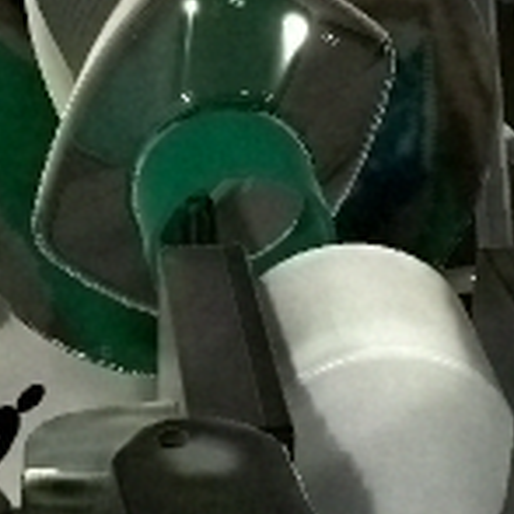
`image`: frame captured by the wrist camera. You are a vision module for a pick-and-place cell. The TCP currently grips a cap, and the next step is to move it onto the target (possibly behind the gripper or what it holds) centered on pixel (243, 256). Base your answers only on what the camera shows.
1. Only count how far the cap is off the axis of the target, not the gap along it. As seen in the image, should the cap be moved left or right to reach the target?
Left
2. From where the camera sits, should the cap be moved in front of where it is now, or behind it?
behind
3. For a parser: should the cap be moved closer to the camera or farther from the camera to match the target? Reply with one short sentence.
It should be moved farther from the camera.
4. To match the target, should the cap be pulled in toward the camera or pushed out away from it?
Pushed out
